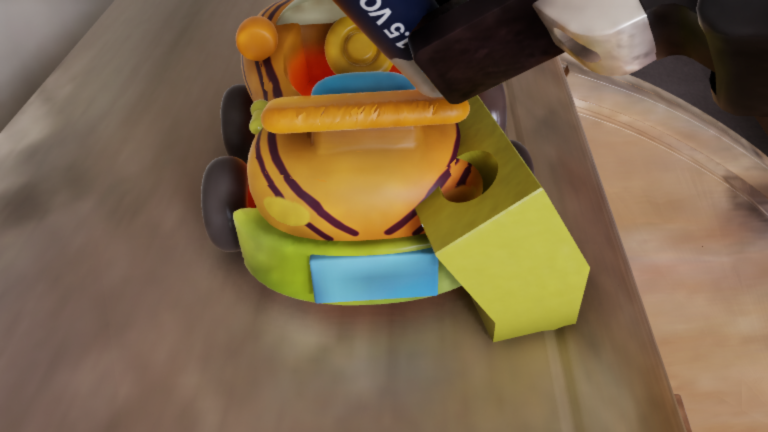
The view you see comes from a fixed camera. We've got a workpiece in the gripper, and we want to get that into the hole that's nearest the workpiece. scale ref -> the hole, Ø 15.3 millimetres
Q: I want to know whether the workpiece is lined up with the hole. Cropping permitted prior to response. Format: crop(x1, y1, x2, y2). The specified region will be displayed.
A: crop(360, 0, 670, 310)
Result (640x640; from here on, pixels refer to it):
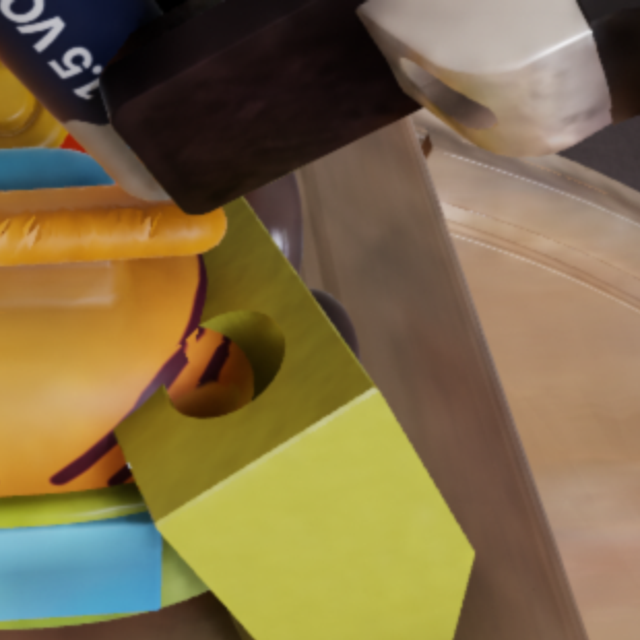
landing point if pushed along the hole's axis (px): (263, 286)
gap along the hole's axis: 23.6 mm
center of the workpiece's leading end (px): (175, 147)
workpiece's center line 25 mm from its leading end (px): (65, 15)
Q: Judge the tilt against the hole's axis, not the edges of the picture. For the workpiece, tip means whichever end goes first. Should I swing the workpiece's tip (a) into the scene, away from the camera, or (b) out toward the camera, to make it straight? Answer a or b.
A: b
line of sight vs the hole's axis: 46.2°
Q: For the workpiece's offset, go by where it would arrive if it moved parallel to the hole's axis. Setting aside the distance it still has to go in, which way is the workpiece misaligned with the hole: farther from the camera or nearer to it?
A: Farther
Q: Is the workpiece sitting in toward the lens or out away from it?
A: out
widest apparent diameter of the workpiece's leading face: 134 px
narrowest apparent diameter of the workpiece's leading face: 103 px
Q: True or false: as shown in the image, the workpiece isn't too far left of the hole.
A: True
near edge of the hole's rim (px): (248, 404)
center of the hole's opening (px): (222, 363)
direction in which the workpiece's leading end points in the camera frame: [0.47, 0.29, 0.83]
